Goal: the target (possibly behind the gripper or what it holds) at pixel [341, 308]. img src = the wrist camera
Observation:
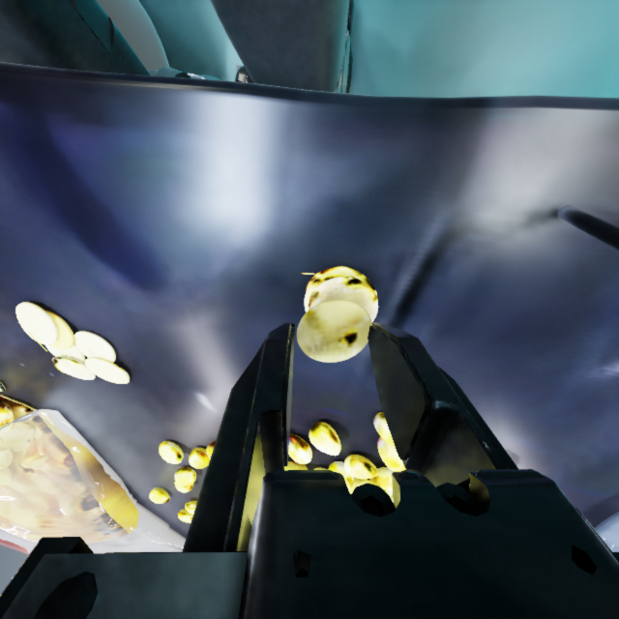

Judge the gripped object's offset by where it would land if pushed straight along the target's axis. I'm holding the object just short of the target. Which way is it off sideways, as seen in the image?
Left.
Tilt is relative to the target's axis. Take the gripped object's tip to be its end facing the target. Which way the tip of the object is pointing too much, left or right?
It points too much to the left.
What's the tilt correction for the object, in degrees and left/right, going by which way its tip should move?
17° right
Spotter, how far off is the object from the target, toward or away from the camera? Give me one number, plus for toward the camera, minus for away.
-2 mm
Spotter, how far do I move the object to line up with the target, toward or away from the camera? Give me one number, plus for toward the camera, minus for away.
+2 mm
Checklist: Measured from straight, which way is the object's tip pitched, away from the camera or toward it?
The tip is pitched 2° away from the camera.
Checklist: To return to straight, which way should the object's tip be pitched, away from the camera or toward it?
The tip should be pitched 2° toward the camera.
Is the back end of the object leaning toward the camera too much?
Yes
